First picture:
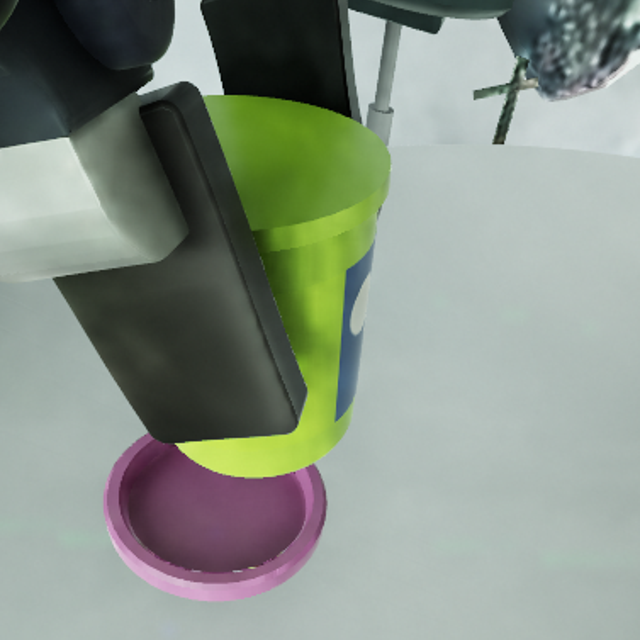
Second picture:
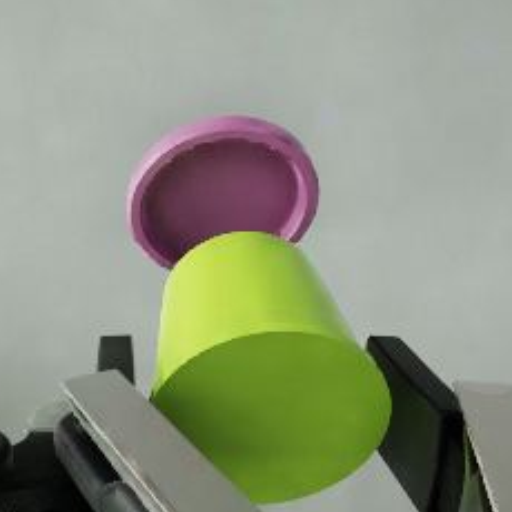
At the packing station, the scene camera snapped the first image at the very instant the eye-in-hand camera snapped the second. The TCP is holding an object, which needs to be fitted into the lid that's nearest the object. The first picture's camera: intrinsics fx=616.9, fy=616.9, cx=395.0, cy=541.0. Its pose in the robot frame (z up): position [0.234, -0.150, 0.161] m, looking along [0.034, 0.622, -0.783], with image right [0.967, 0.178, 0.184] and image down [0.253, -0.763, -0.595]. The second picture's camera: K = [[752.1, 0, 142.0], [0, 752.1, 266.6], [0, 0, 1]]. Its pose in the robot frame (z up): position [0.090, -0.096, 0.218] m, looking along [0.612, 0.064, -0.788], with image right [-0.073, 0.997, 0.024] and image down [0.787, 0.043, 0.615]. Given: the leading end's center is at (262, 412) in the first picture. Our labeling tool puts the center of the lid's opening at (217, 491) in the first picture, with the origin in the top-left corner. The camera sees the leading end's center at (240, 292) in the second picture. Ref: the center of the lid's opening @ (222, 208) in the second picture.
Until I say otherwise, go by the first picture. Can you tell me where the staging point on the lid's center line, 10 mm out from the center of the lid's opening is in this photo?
(215, 459)
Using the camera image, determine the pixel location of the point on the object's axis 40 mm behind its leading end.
(234, 195)
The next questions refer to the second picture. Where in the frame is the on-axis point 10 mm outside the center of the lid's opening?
(226, 230)
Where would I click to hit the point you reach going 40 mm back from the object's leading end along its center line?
(271, 401)
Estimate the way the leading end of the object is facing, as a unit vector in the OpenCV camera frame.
[-0.04, -0.51, 0.86]
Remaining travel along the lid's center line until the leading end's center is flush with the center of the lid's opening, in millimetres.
23.7 mm
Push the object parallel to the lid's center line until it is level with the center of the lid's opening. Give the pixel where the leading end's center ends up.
(229, 236)
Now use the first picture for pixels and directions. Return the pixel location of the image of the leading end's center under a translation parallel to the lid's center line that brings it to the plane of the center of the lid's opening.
(260, 491)
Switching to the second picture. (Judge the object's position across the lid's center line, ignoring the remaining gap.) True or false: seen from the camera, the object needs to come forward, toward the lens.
True
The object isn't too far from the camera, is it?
Yes, it is.
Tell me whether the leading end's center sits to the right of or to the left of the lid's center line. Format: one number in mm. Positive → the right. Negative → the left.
+0.3
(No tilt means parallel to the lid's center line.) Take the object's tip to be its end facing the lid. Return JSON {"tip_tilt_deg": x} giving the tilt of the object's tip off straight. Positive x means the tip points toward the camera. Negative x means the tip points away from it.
{"tip_tilt_deg": -6.5}
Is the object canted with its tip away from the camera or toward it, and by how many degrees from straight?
Tip away from the camera, 6.5°
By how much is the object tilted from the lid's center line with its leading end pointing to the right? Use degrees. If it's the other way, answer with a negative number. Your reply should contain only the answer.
-2.7
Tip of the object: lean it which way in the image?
Right
